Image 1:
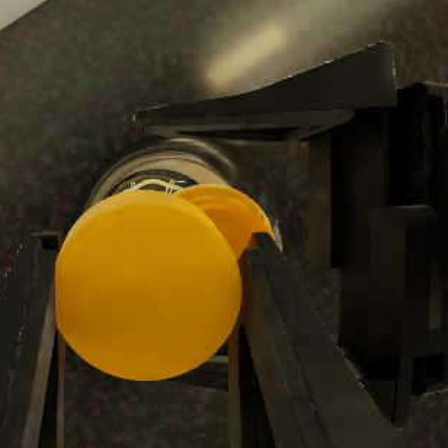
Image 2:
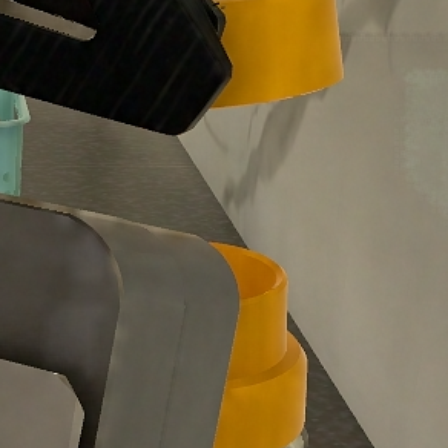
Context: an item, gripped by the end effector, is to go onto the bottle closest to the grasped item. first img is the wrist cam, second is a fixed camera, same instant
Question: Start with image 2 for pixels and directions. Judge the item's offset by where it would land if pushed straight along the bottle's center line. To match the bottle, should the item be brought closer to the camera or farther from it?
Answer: Closer
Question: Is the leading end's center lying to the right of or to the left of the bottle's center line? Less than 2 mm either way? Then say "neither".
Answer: right
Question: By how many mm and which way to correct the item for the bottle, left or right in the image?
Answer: 5 mm left
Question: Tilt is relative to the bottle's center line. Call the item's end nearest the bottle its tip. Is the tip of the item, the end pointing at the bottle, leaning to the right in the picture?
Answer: Yes
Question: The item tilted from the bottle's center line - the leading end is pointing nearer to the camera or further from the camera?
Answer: nearer
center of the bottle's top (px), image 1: [217, 255]
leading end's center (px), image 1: [144, 274]
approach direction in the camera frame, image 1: [-0.06, 0.20, 0.98]
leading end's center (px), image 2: [234, 89]
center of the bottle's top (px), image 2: [190, 270]
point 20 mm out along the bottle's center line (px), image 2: [196, 115]
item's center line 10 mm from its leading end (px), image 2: [225, 12]
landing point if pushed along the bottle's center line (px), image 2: [227, 234]
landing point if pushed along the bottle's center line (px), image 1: [141, 265]
